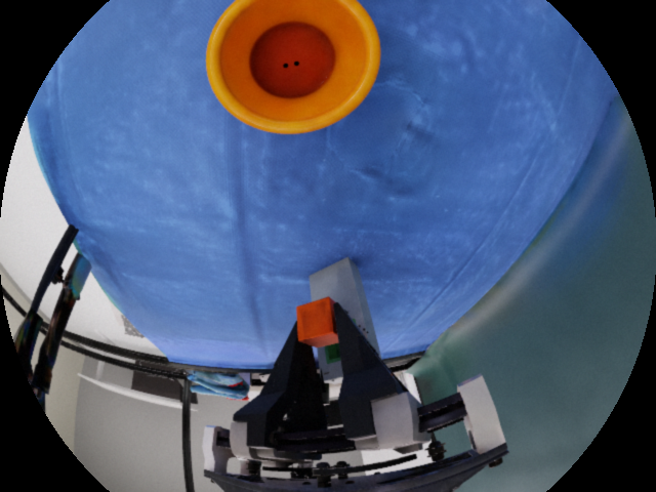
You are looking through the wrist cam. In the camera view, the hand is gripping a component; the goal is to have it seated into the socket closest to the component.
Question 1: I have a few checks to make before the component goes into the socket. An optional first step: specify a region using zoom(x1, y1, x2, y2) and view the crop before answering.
zoom(270, 270, 380, 380)
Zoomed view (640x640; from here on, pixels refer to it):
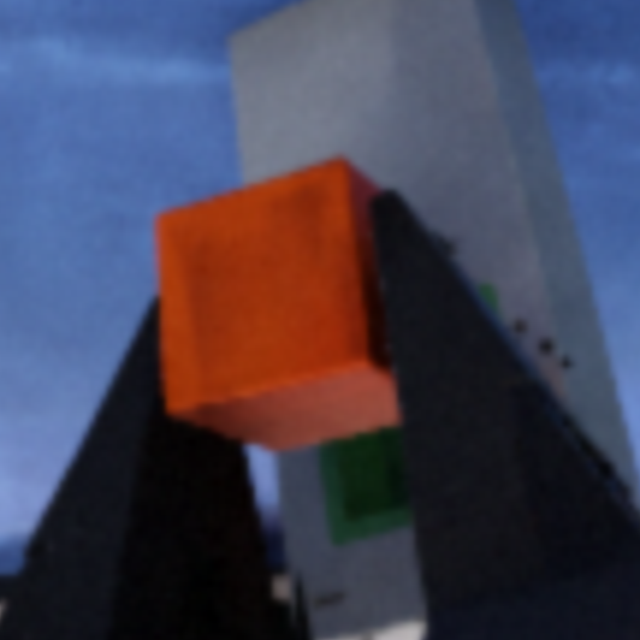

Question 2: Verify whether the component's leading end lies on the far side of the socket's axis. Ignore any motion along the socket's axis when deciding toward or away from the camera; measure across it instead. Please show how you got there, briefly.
Leading end at [349, 340], socket at [413, 415]
Gap along the axis ≈ 27.5 mm
Pushed straight in, it lands at [448, 391]
Its miss has a component of 20.0 px towards the camera
Scale that way ≈ 5.99 px/mm
Offset = 20.0 / 5.99 = 3.3 mm
Final answer: no

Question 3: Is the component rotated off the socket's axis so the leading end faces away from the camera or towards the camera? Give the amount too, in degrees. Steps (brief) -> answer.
If it were straight, the component would be seen about 35° from end-on
It's seen about 30° from end-on
Its rear end leans 35 - 30 = 5° towards the camera, so its leading end points away from the camera
Final answer: away, 5 degrees

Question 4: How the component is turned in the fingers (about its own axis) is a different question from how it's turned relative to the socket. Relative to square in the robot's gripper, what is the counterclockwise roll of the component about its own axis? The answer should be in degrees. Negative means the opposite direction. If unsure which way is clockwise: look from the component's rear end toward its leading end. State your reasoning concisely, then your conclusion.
Across its leading end, its midline runs from [338, 250] to [362, 434]
Square in the fingers, that would run from [331, 252] to [369, 432]
So it's rolled about 5° clockwise
Final answer: -5

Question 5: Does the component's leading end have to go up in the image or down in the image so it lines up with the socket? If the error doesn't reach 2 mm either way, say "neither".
down

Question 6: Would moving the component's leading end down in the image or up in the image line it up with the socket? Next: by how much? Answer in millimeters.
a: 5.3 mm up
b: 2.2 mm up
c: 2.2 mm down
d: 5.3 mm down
d

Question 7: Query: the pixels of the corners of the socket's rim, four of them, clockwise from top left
[323, 360], [478, 305], [513, 473], [346, 522]

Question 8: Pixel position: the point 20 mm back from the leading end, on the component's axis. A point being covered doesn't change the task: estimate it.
[273, 296]

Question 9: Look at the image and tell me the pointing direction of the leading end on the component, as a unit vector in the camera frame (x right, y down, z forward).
[0.44, 0.54, 0.72]

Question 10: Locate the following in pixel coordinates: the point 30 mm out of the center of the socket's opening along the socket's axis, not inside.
[300, 362]

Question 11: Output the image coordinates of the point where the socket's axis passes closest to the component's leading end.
[311, 367]
